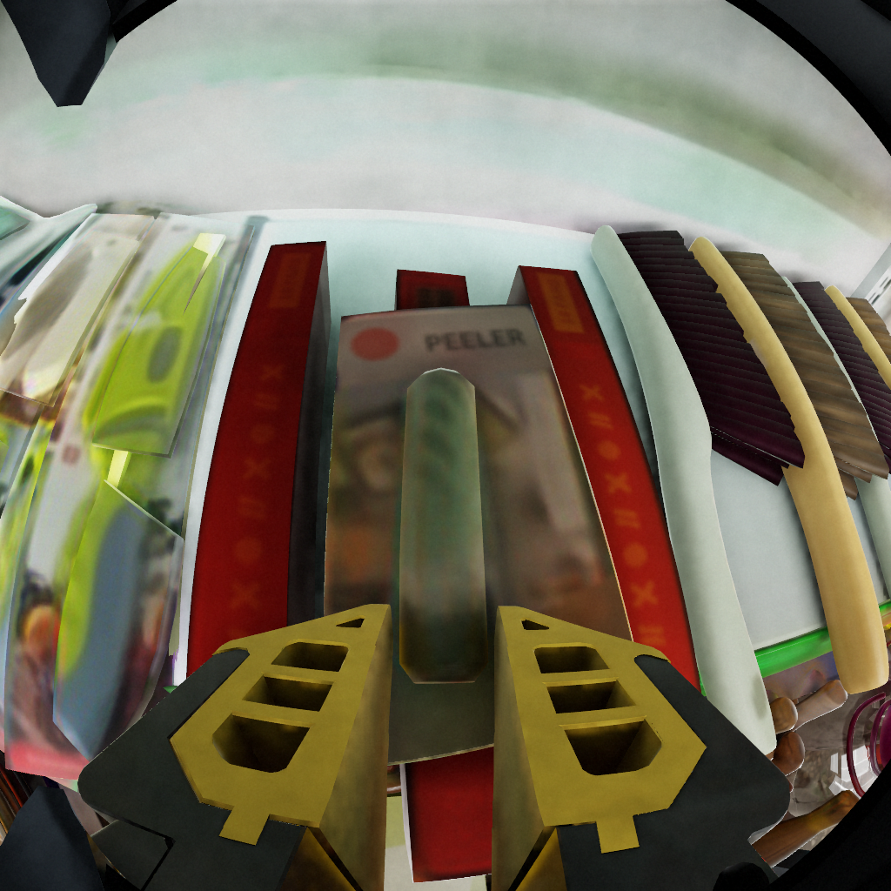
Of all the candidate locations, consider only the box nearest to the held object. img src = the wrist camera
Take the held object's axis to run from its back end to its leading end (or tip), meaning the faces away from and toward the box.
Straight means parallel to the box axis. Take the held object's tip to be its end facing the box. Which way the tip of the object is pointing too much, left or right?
It points too much to the right.
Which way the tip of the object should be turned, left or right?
It should be turned to the left.
